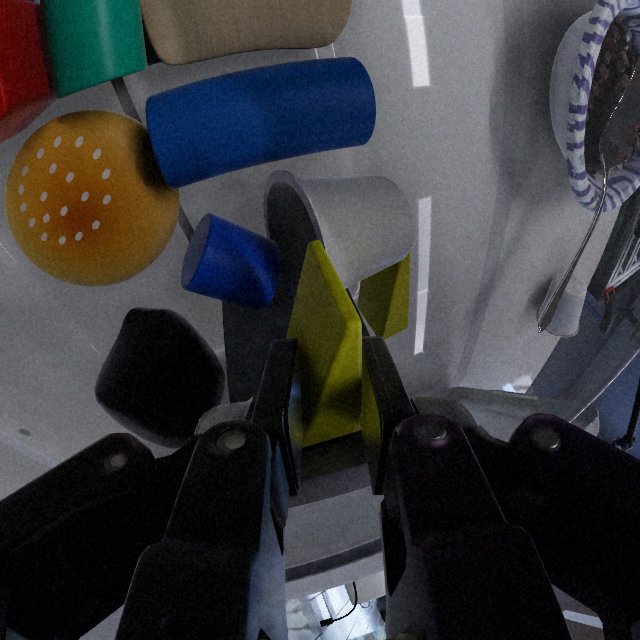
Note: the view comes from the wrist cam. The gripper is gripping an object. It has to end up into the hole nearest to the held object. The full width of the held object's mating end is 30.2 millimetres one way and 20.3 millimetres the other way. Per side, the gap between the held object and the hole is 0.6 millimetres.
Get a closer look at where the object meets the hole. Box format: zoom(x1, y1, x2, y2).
zoom(210, 220, 510, 520)
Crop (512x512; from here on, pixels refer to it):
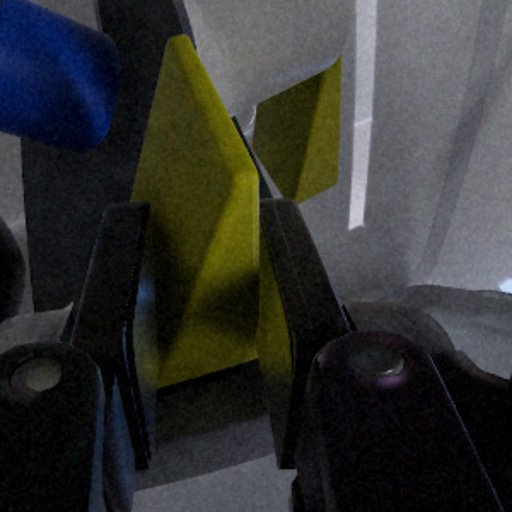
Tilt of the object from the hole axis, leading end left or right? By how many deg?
Left, 1 degree
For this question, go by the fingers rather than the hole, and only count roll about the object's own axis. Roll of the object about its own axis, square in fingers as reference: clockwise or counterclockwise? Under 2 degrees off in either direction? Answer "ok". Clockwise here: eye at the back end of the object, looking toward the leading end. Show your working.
Across its leading end, its midline runs from (132, 319) to (234, 289)
Square in the fingers, that would run from (131, 309) to (236, 299)
So it's rolled about 13° counterclockwise
Final answer: Counterclockwise
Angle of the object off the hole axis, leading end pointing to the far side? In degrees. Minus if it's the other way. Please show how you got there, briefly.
If it were straight, the object would be seen about 28° from end-on
It's seen about 30° from end-on
Its back end leans 30 - 28 = 2° to the far side, so its leading end points to the near side
Final answer: -2
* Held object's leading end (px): (183, 304)
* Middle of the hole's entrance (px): (171, 312)
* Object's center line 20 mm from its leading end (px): (166, 243)
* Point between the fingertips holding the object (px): (196, 255)
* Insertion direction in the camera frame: [0.13, 0.65, 0.75]
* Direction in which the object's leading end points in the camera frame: [0.13, 0.68, 0.73]
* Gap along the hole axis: 1.5 mm
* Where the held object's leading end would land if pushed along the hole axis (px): (184, 308)
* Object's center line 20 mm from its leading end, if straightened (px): (166, 246)
